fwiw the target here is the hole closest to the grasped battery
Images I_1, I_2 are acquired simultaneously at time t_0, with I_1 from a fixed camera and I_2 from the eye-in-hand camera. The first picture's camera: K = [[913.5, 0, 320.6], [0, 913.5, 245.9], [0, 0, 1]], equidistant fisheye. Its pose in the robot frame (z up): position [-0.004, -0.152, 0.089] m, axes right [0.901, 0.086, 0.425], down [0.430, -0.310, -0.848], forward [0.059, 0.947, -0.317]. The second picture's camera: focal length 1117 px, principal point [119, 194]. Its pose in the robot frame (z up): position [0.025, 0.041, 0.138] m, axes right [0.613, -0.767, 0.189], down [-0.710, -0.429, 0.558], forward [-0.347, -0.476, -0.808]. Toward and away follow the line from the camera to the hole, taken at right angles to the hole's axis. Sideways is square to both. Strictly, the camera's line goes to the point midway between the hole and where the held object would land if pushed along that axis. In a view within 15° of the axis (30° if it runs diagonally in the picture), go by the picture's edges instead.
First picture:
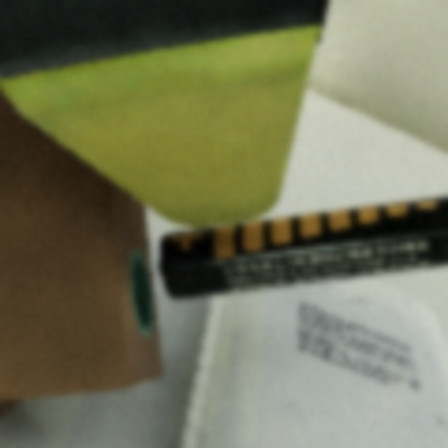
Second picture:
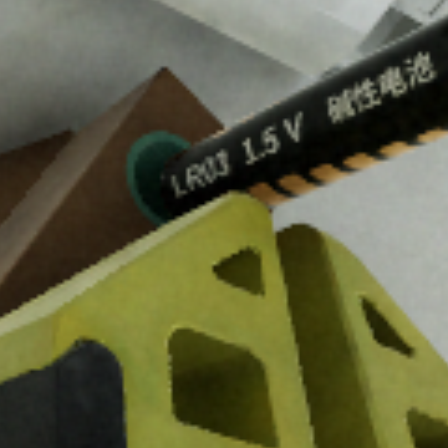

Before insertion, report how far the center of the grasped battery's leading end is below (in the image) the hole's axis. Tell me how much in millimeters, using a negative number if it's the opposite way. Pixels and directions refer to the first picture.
-3.3
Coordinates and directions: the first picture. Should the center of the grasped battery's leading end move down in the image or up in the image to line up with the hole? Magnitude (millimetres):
3.3 mm down
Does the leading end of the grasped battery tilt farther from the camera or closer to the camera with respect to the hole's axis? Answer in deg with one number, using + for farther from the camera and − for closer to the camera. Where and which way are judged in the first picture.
4
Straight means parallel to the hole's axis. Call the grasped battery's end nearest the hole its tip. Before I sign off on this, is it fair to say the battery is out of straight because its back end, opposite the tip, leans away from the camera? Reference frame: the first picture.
No
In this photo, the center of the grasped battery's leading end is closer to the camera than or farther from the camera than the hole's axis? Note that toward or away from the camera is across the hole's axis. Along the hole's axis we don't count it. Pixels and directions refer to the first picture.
Closer
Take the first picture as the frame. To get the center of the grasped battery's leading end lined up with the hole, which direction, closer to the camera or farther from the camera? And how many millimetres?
1.2 mm farther
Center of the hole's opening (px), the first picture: [141, 292]
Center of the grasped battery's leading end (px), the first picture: [160, 268]
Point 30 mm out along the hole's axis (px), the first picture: [339, 269]
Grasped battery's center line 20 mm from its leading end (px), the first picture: [292, 251]
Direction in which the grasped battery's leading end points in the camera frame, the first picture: [-0.99, 0.13, 0.09]
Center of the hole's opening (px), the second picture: [172, 182]
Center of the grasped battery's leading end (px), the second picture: [186, 197]
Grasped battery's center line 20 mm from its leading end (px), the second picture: [306, 141]
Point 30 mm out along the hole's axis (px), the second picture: [341, 77]
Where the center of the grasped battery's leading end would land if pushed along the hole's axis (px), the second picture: [168, 207]
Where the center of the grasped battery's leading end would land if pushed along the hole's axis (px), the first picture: [137, 271]
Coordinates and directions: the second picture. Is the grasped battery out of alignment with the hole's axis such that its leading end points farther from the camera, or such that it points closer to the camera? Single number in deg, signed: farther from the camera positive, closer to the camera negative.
-1
